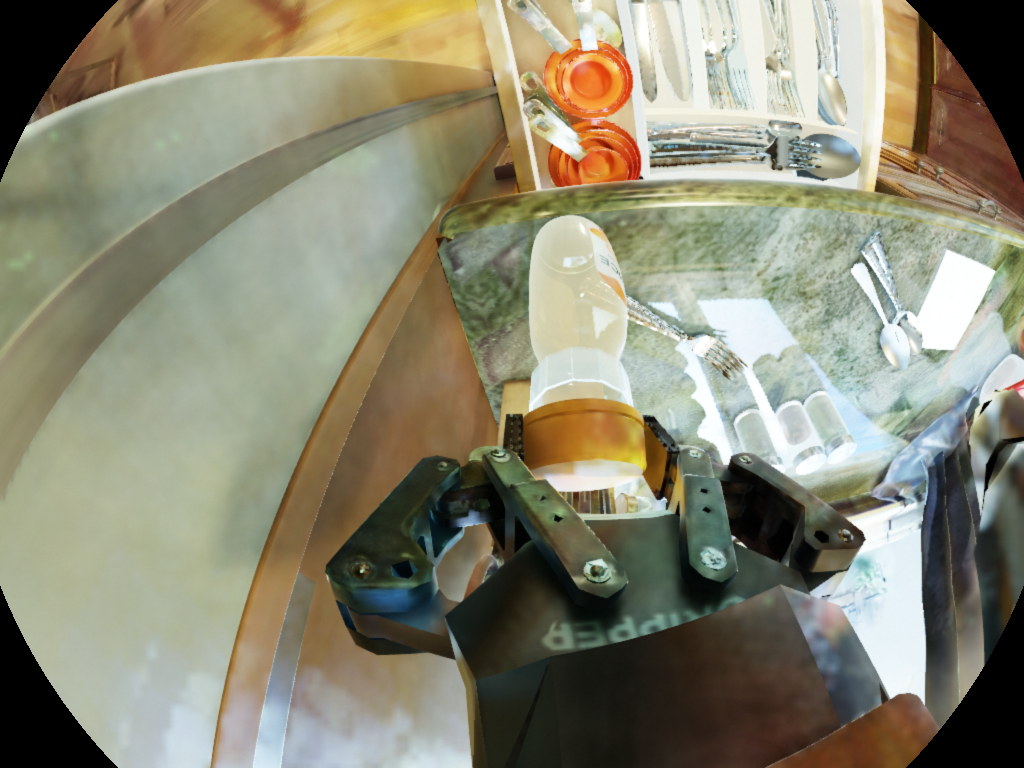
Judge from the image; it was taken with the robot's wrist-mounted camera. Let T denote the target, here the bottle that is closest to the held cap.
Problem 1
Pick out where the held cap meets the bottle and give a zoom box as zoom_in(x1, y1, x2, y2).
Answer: zoom_in(470, 320, 670, 520)
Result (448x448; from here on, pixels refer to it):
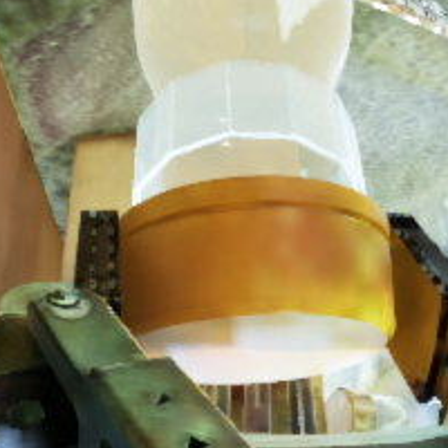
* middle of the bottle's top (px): (248, 216)
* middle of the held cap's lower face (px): (248, 235)
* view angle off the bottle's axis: 50°
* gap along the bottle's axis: 7 mm
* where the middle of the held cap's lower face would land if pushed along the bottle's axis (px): (247, 208)
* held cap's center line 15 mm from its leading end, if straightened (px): (251, 299)
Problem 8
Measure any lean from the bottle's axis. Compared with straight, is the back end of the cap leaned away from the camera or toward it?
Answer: Away from the camera
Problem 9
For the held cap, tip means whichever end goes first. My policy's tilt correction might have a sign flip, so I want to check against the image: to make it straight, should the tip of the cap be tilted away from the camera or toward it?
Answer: The tip should be tilted away from the camera.
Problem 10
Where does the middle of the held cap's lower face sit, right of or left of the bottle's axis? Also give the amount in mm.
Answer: 0 mm
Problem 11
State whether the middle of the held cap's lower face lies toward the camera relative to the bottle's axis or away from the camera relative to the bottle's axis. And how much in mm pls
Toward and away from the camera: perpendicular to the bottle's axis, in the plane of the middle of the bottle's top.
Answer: 3 mm toward
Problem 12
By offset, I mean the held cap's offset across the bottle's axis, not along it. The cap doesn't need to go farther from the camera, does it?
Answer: Yes, it does.
